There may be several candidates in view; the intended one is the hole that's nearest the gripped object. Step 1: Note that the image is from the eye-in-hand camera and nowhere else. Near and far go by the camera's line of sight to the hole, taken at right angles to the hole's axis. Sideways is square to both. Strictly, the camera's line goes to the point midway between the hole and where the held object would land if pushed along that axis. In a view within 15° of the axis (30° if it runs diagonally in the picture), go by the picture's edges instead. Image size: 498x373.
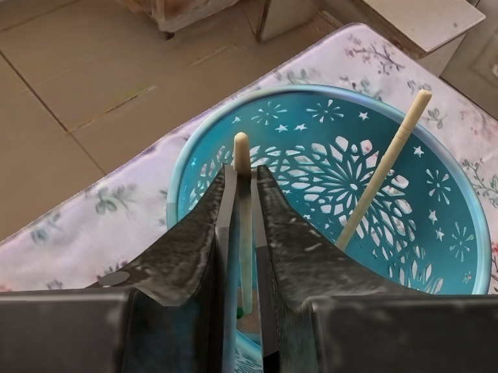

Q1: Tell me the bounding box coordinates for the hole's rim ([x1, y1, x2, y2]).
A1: [232, 307, 243, 318]
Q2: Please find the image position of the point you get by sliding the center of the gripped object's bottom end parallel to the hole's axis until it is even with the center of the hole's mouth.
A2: (246, 312)
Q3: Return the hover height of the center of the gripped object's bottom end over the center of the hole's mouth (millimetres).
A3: 6
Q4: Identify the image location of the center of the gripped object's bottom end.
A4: (247, 309)
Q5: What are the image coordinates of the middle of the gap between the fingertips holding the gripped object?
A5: (242, 162)
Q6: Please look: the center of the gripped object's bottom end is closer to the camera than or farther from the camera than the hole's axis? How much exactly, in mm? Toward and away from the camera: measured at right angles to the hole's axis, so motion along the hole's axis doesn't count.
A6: 3 mm farther
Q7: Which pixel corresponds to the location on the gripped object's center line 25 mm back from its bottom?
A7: (247, 299)
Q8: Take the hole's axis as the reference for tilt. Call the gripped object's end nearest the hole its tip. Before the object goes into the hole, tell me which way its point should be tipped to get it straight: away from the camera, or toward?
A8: Toward
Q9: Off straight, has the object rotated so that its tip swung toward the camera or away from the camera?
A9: Away from the camera
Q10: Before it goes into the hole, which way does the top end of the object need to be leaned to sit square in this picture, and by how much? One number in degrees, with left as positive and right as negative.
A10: -6.1°
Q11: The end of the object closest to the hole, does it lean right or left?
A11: It leans right.
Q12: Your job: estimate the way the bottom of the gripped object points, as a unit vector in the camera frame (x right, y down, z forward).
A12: [0.01, 0.47, 0.88]
